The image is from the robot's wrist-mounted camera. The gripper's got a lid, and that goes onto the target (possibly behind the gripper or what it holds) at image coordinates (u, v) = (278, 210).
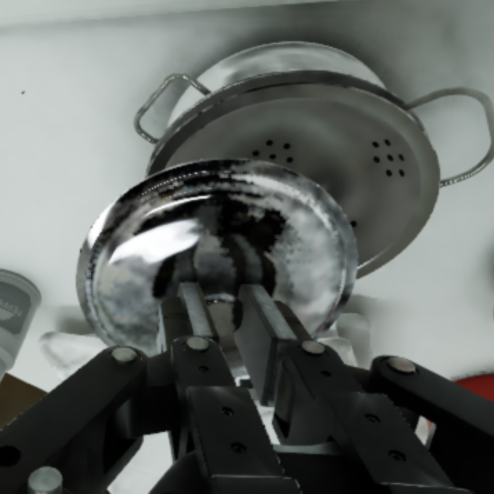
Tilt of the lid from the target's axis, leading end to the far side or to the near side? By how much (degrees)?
12° to the far side
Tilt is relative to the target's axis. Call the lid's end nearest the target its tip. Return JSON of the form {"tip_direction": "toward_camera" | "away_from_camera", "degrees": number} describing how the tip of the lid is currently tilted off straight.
{"tip_direction": "away_from_camera", "degrees": 12}
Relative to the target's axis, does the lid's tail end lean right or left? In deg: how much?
10° right
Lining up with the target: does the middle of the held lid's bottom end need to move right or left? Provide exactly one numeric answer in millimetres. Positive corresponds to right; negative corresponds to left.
24.0
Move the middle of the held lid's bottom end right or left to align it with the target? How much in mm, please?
24.0 mm right
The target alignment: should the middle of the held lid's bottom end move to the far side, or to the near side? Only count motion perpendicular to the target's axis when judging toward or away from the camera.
Near side
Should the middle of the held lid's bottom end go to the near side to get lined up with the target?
Yes
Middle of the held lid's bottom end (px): (211, 284)
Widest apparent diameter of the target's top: 300 px
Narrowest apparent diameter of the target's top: 210 px
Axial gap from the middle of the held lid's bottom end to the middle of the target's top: 26.5 mm
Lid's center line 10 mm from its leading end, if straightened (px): (211, 306)
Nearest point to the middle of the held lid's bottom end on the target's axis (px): (284, 264)
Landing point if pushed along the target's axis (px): (213, 232)
